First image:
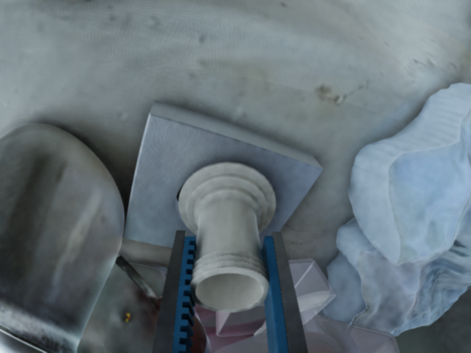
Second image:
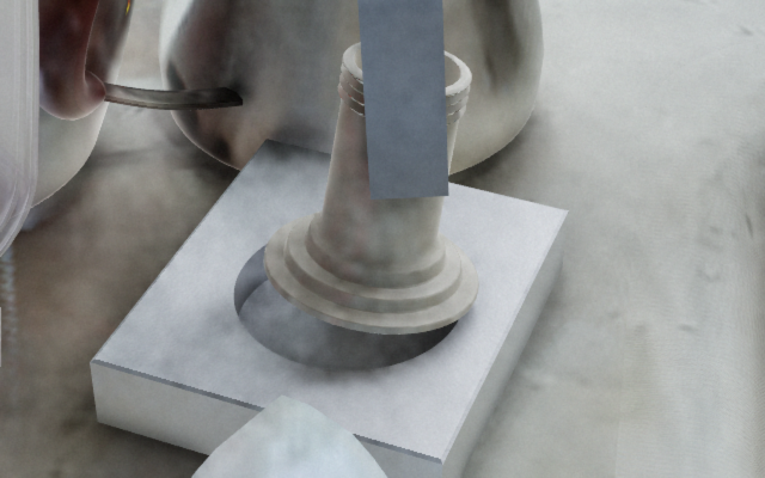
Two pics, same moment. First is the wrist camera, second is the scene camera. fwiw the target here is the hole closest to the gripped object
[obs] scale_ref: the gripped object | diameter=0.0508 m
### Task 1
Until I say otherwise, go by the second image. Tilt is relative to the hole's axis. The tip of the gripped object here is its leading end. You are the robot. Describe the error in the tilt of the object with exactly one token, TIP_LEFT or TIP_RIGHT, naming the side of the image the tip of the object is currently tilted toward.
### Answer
TIP_LEFT
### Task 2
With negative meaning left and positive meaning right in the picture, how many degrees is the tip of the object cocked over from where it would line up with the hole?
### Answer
-8°
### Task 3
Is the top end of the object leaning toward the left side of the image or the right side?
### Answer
Right side
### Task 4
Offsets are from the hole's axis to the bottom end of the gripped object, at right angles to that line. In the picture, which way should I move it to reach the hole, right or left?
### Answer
left
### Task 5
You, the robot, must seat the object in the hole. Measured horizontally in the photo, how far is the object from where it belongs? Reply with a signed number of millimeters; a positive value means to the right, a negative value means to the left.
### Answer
+5 mm
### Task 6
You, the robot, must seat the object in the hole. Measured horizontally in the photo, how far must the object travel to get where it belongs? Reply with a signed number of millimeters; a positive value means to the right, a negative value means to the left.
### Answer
-5 mm
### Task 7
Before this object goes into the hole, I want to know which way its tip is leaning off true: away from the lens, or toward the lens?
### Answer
Toward the lens
